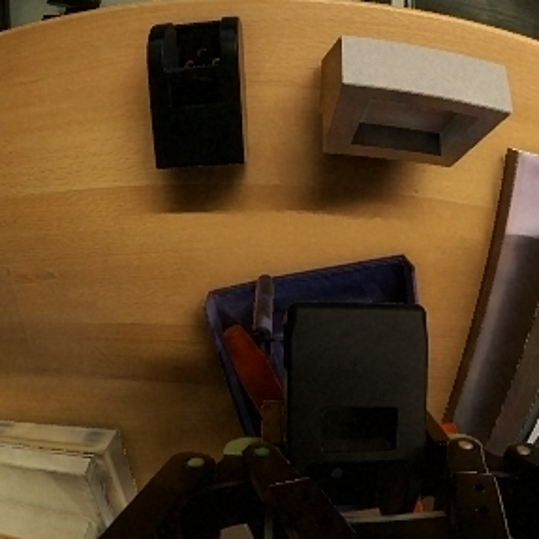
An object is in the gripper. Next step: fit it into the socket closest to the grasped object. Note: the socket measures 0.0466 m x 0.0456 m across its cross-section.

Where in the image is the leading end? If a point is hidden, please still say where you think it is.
[347, 307]

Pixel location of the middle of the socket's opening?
[410, 130]

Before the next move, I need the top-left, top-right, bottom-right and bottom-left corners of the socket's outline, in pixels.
[369, 98], [479, 117], [441, 156], [350, 144]

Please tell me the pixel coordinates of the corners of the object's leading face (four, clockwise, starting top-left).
[289, 300], [426, 303], [390, 313], [284, 311]

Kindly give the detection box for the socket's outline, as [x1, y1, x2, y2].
[350, 98, 479, 156]

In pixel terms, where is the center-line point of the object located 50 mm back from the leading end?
[346, 445]

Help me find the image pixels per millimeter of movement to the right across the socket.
2.2

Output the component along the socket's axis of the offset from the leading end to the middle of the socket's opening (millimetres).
81.9 mm

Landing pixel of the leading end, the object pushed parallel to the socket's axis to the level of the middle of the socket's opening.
[349, 102]

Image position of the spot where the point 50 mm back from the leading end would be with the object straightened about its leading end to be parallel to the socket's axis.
[339, 444]

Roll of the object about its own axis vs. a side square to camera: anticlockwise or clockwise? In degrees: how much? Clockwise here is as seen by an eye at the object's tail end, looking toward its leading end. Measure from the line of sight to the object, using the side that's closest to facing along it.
Clockwise, 10 deg

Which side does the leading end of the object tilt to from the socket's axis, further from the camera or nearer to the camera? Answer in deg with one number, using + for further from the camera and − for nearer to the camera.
+1

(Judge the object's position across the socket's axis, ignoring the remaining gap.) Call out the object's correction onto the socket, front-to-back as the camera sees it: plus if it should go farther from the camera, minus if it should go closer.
+25.3 mm

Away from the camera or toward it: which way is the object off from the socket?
toward

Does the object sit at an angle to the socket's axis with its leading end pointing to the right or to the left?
Left

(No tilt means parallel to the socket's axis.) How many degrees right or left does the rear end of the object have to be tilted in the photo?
3° left.

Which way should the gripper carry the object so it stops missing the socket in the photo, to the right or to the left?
It should carry it to the right.
